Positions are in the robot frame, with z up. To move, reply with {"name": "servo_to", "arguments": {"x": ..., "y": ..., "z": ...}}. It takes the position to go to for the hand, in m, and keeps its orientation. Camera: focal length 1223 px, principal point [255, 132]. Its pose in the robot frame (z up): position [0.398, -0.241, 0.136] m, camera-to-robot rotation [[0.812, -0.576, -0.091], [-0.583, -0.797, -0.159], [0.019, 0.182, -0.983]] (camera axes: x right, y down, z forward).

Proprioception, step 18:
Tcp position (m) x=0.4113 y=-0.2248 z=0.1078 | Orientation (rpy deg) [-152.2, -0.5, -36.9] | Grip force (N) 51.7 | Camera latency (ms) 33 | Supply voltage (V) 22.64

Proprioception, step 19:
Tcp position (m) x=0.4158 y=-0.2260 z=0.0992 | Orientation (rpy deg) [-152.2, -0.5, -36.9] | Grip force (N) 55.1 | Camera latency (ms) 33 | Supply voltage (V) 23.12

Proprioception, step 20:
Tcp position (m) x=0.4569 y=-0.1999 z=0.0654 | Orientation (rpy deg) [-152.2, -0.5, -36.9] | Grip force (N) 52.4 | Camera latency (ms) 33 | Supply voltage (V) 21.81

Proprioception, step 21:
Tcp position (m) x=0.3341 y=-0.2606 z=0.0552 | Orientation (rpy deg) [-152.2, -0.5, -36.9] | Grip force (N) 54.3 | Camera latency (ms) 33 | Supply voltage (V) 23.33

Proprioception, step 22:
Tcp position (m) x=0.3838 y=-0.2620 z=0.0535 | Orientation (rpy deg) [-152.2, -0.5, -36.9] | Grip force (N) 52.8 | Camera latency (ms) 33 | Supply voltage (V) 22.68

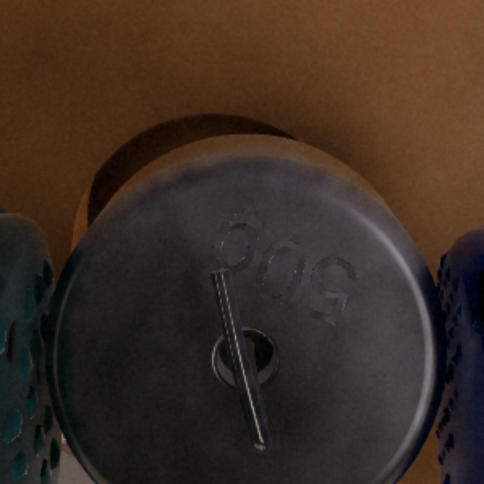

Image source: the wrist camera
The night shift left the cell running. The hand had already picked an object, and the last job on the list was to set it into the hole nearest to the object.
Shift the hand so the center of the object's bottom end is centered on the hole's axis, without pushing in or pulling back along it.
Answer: {"name": "servo_to", "arguments": {"x": 0.3799, "y": -0.2627, "z": 0.0535}}
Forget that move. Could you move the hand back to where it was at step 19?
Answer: {"name": "servo_to", "arguments": {"x": 0.4158, "y": -0.2260, "z": 0.0992}}
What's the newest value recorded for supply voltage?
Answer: 22.68 V
